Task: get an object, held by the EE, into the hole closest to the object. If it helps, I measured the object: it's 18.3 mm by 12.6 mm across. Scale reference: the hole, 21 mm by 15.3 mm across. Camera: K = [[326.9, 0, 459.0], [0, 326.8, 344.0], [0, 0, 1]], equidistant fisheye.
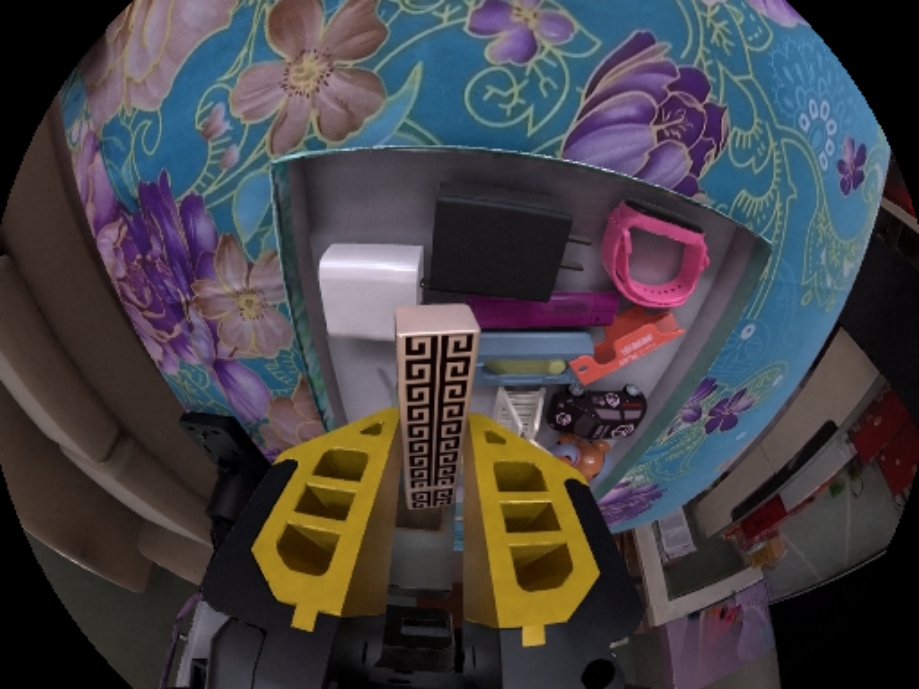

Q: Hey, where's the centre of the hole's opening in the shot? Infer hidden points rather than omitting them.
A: (416, 512)

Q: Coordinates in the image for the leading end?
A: (428, 495)

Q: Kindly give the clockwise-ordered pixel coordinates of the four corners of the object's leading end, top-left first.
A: (404, 484), (447, 479), (453, 506), (407, 511)

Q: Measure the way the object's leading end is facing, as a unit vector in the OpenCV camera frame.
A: [-0.08, 0.82, 0.57]

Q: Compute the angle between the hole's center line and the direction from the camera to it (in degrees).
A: 20 degrees

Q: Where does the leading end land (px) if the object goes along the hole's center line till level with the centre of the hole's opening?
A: (428, 505)

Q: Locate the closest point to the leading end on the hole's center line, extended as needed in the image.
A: (416, 502)

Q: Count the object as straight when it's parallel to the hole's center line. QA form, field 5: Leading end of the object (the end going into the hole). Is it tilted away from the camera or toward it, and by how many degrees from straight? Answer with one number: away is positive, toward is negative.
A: -5°

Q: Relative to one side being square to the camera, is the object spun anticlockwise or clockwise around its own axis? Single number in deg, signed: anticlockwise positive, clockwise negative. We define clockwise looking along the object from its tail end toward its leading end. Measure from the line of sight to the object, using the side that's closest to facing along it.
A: 10

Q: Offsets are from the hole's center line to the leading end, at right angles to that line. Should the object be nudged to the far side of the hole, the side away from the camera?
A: No

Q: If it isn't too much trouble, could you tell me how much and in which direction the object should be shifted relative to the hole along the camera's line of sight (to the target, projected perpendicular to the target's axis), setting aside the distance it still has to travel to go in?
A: 3.1 mm toward the camera

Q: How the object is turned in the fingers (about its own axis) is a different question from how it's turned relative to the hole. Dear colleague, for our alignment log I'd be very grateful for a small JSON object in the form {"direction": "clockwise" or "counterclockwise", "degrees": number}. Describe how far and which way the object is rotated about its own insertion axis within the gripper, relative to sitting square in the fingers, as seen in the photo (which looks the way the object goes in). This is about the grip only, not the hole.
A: {"direction": "counterclockwise", "degrees": 12}

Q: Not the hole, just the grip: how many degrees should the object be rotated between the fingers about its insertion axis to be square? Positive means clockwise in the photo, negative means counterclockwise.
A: 12°

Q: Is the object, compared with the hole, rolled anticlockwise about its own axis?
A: Yes

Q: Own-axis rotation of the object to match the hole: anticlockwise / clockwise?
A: Clockwise
